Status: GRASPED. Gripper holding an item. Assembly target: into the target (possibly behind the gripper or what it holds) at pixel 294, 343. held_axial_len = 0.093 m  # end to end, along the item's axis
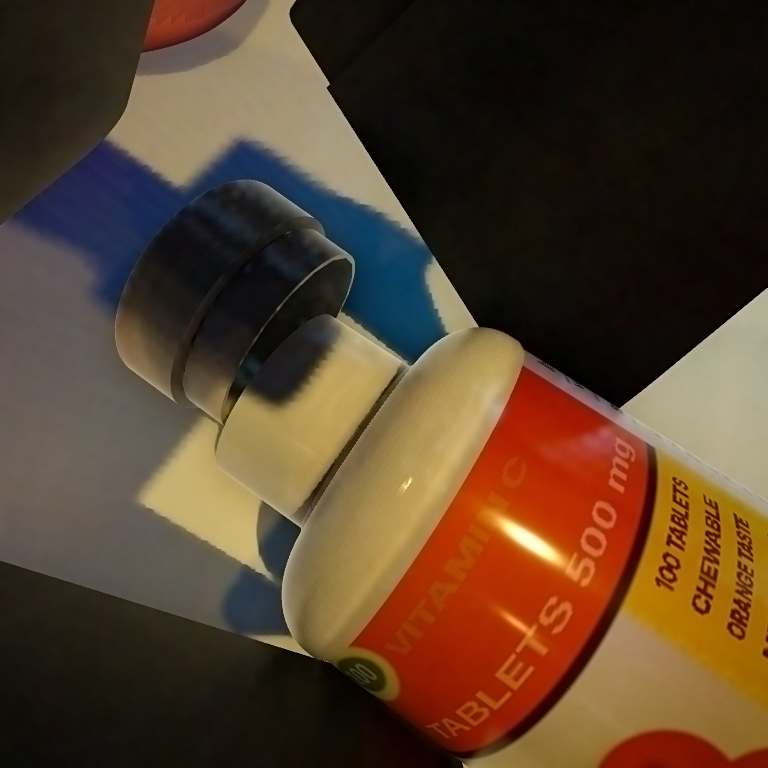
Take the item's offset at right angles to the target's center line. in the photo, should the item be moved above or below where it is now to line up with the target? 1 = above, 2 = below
1

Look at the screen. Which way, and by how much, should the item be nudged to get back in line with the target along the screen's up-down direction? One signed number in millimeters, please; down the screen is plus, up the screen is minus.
-8.2 mm

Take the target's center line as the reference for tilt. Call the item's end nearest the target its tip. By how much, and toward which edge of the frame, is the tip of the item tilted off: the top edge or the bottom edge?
2° toward the bottom edge

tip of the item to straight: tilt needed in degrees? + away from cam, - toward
-4°
